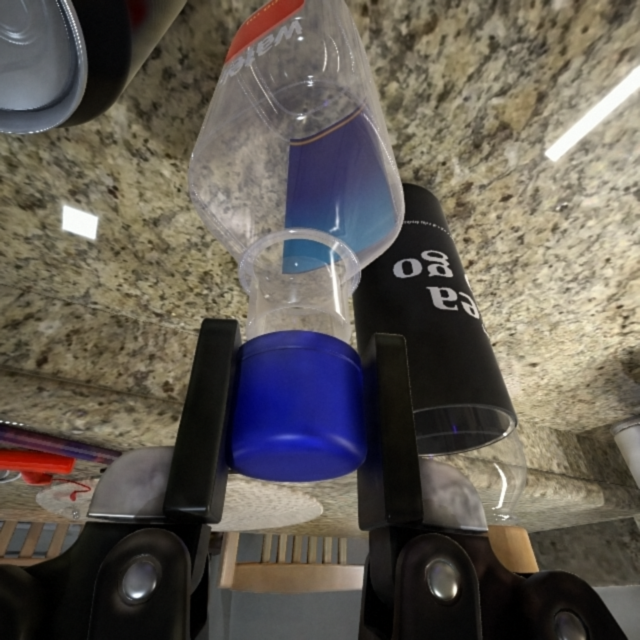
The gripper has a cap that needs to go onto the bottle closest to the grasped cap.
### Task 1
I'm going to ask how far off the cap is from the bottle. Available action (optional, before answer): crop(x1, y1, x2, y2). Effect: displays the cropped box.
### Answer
crop(190, 250, 430, 490)
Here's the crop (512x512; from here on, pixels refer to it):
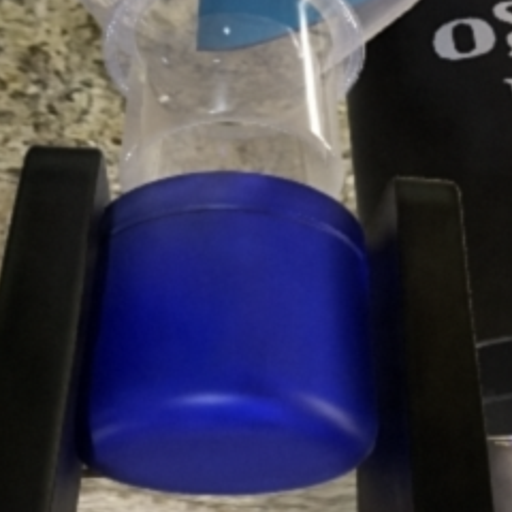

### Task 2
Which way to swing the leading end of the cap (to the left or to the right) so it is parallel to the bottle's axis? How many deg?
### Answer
0°

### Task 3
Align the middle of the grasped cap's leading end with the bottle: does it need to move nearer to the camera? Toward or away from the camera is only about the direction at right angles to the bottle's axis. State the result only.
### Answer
yes
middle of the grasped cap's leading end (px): (228, 247)
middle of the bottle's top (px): (231, 182)
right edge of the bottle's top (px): (344, 184)
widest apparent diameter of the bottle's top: 226 px
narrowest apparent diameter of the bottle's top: 129 px
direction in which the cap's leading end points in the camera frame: [-0.01, -0.80, 0.60]
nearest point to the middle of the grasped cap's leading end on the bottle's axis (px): (230, 227)
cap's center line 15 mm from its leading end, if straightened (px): (226, 377)
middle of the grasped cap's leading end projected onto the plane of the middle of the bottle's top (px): (229, 204)
